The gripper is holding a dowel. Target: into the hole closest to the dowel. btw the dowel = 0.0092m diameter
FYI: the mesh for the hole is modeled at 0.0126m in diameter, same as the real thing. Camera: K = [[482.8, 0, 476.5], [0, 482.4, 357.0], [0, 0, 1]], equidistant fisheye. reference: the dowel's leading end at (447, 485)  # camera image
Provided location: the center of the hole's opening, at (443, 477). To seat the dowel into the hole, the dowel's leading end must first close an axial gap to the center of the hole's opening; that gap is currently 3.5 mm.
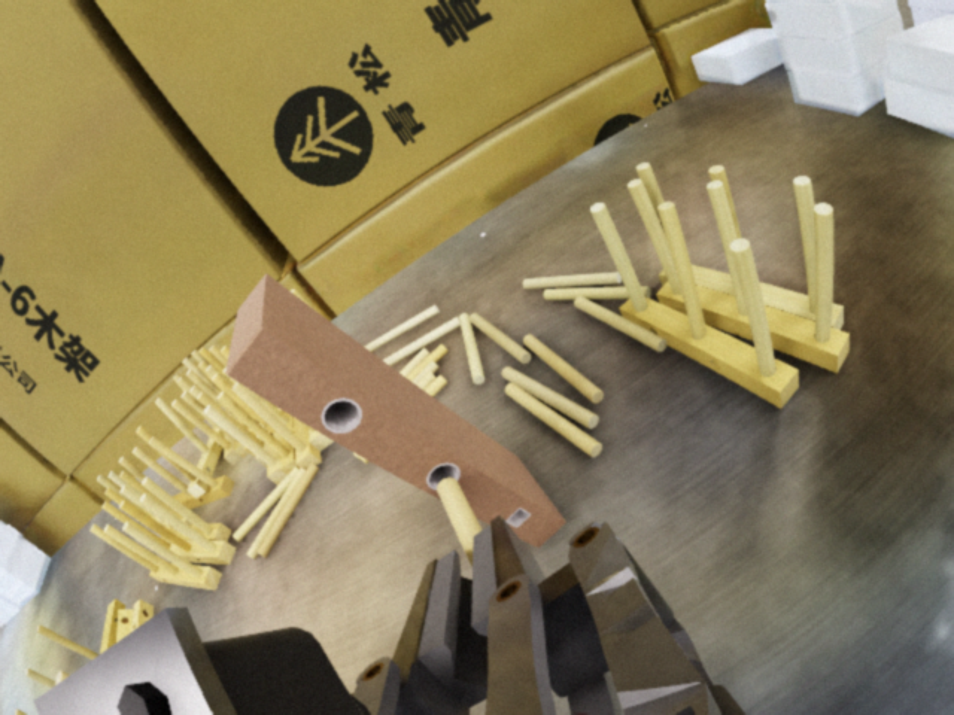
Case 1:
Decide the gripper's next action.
Move the dowel 2.0 mm towards the camera. Then guide it straight in.
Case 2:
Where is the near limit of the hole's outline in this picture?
(438, 467)
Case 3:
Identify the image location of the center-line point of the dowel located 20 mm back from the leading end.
(462, 518)
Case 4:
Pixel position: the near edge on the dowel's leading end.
(443, 478)
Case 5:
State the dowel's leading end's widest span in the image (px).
22
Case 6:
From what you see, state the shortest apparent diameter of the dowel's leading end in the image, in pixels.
16
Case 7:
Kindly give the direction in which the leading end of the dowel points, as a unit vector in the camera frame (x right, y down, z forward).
[-0.35, -0.43, 0.83]
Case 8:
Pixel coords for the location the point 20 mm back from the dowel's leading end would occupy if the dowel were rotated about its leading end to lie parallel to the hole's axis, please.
(464, 517)
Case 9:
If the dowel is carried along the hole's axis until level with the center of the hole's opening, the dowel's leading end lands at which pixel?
(444, 480)
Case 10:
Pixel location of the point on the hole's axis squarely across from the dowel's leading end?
(446, 482)
